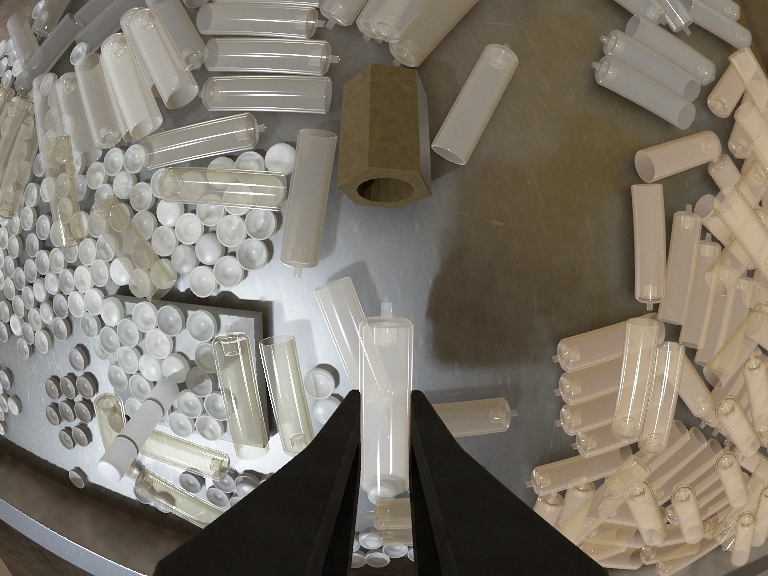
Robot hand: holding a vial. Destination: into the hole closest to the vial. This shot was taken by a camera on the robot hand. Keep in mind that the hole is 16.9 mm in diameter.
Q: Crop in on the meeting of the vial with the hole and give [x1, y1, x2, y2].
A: [170, 130, 610, 570]
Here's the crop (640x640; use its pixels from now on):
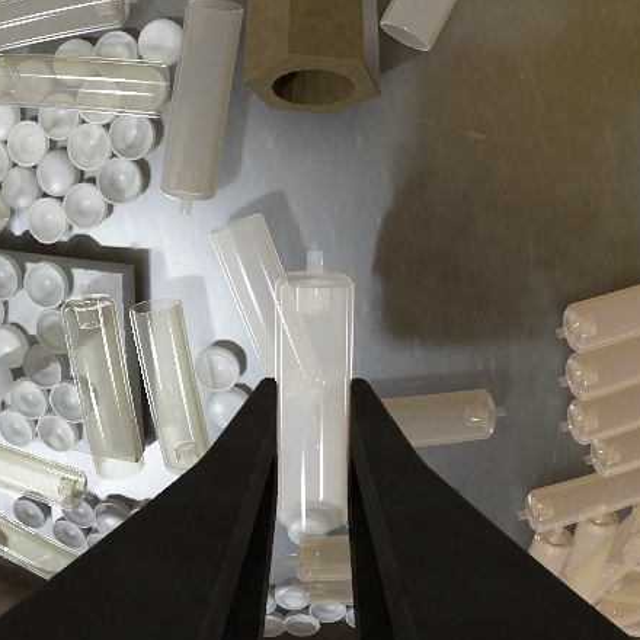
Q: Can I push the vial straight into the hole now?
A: No. Swing the vial's tail end 14° closer to the camera, pivoting on its leading end. Shift the vial 3.1 mm farther from the camera. Then guide it straight in.
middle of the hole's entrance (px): [313, 88]
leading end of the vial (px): [315, 251]
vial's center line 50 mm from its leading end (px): [312, 499]
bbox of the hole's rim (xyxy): [272, 69, 354, 105]
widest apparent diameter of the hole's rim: 82 px
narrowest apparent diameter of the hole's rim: 36 px
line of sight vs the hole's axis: 64°
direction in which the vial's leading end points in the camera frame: [0.01, -1.00, -0.04]
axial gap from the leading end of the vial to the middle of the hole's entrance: 33.8 mm
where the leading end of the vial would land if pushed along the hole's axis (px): [316, 81]
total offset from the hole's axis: 3.1 mm
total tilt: 14°
